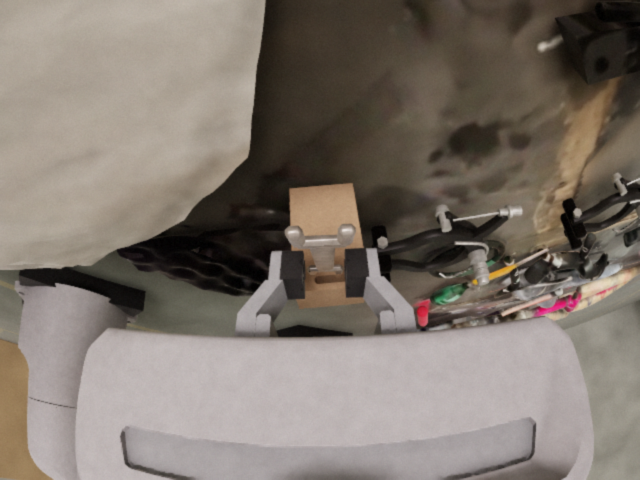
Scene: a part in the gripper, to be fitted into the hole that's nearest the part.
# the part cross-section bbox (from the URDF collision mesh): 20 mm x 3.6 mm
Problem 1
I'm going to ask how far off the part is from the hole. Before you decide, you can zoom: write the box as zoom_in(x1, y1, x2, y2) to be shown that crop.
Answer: zoom_in(240, 170, 390, 320)
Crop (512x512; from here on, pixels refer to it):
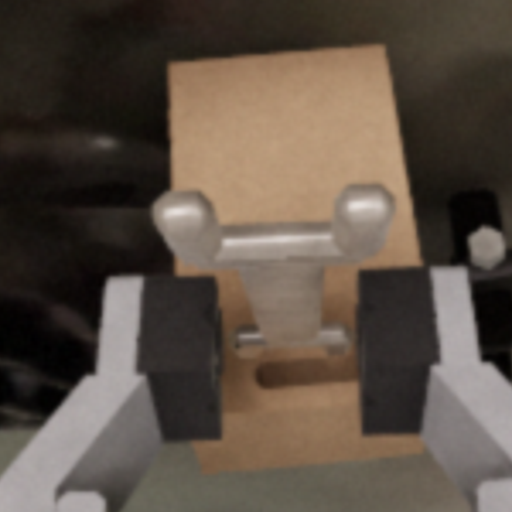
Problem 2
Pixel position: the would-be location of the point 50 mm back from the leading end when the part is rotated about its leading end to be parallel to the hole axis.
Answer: (284, 203)
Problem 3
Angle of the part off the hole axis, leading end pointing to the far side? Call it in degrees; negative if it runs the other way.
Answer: 15
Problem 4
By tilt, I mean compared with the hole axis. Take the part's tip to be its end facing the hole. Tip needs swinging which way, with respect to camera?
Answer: Toward the camera.
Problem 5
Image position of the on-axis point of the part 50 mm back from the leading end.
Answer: (286, 302)
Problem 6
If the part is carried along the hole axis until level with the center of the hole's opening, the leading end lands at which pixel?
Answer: (292, 349)
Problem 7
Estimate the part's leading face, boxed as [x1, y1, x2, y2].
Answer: [234, 335, 350, 359]
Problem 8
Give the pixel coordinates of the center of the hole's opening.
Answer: (316, 371)
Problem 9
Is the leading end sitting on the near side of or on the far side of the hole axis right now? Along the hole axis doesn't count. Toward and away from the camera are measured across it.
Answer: far side
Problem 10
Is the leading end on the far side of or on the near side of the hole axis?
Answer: far side
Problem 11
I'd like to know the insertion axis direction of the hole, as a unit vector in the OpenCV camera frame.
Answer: [0.04, 0.46, 0.89]
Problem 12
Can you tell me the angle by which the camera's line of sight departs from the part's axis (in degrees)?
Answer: 7 deg
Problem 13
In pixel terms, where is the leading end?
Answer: (292, 347)
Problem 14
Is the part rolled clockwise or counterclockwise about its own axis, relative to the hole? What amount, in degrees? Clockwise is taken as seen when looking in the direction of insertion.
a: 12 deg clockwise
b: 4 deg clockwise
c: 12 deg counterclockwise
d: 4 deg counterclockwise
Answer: b
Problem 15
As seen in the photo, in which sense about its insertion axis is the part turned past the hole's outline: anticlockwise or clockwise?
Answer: clockwise
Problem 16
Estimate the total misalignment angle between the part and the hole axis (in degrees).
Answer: 15 deg
